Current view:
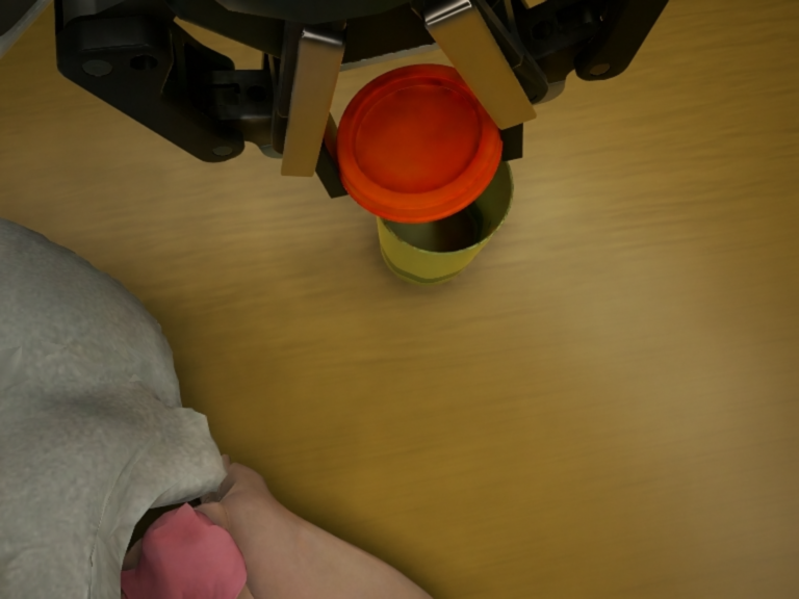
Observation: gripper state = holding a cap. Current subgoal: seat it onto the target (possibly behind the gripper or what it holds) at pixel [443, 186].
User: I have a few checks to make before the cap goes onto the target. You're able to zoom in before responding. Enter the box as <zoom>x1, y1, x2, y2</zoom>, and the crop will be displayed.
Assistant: <zoom>260, 20, 600, 360</zoom>
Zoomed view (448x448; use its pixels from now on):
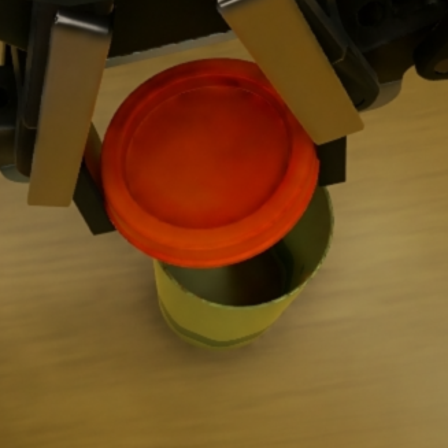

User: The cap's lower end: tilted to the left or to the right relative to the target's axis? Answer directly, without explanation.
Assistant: Right

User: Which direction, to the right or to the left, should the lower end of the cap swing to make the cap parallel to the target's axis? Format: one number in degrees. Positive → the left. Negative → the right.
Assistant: 7.3

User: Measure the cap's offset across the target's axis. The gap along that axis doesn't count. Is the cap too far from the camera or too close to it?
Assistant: Too far from the camera, by 8 mm.

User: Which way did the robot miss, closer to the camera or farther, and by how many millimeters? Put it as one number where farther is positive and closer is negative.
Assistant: +8 mm

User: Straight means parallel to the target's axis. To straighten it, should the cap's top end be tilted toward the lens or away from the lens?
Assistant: Toward the lens, 3.7 degrees.

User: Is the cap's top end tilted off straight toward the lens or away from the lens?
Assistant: Away from the lens, 3.7 degrees.
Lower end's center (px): [210, 166]
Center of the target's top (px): [241, 220]
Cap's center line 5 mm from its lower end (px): [207, 154]
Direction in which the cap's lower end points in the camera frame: [0.14, 0.35, 0.93]
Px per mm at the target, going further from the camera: 3.8
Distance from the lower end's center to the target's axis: 11 mm
